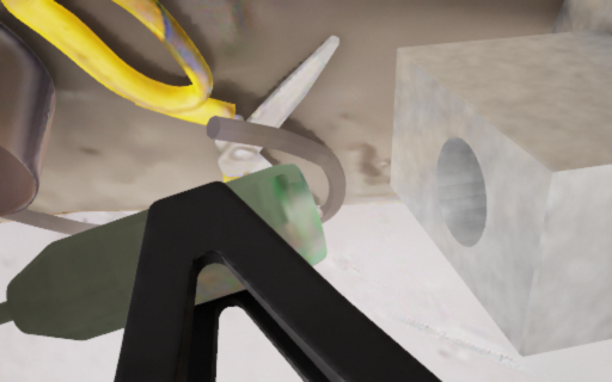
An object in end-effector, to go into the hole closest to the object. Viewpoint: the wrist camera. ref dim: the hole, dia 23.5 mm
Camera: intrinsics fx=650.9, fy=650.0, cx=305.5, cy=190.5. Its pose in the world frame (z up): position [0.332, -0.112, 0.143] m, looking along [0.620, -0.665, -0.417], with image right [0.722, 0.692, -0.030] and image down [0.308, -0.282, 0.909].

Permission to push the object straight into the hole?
Not yet. Tilt the object's rear end 10° up in the image and 4° closer to the camera, pivoting on its leading end. Then push it straight in.
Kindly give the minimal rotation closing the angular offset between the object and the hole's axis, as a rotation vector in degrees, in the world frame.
[3, -8, -8]
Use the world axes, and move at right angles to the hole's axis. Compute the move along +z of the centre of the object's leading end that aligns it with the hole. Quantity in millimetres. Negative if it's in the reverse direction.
+0.4
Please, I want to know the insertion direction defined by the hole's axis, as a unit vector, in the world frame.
[0.79, 0.57, -0.23]
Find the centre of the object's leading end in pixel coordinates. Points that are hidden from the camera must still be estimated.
(311, 210)
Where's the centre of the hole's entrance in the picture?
(459, 192)
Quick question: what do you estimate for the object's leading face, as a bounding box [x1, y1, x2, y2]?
[294, 161, 328, 259]
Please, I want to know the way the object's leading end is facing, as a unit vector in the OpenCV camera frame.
[0.94, -0.31, 0.13]
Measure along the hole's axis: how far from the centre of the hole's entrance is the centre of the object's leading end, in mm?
32.7 mm
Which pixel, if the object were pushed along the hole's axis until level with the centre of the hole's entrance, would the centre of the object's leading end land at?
(460, 189)
